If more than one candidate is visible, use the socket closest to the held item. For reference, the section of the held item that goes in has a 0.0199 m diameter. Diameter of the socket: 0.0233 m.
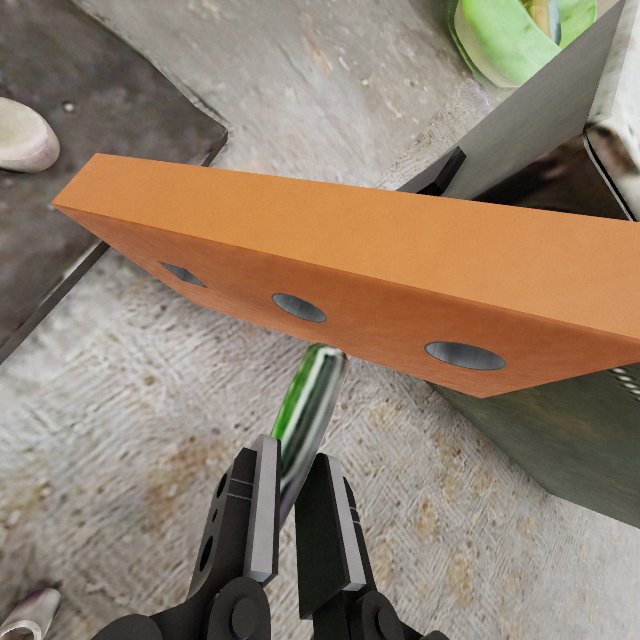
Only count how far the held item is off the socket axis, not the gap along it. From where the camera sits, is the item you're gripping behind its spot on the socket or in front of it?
Behind

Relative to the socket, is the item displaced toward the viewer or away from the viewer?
Away from the viewer

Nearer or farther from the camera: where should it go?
nearer

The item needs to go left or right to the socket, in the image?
Left
